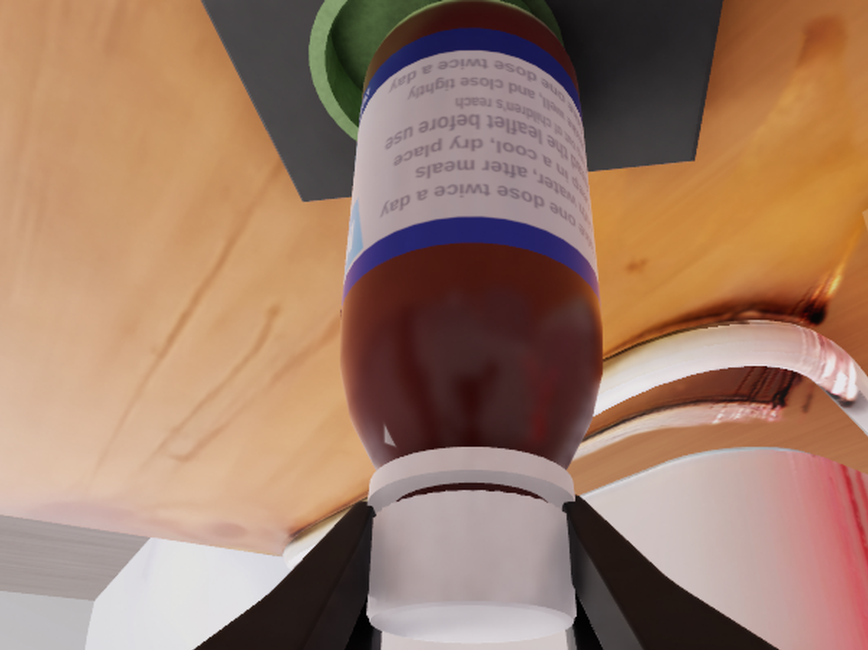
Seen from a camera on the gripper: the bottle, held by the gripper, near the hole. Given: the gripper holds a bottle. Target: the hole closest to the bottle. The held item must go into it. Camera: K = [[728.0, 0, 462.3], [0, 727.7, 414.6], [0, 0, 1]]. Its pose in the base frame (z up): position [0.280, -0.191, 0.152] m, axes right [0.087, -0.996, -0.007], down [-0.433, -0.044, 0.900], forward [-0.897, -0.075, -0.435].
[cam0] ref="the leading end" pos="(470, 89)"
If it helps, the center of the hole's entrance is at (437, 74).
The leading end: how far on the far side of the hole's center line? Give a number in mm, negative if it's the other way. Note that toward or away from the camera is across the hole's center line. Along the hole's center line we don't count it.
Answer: -0.9
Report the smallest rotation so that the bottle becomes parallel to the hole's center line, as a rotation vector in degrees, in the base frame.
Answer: [0, -1, 0]
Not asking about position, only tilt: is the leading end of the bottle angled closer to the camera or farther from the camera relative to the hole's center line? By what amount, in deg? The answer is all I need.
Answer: Farther, 1°
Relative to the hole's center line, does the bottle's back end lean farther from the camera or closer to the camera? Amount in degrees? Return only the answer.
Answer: Closer, 1°
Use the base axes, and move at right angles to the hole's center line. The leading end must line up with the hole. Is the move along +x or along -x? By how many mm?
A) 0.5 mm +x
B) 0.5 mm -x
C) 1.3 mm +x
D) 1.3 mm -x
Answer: D
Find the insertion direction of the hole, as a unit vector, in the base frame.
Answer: [0.00, 0.00, -1.00]
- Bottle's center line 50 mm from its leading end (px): (470, 278)
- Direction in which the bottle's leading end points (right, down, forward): [0.00, -0.89, 0.46]
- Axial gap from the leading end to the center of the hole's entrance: 5.4 mm
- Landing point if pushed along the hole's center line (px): (470, 72)
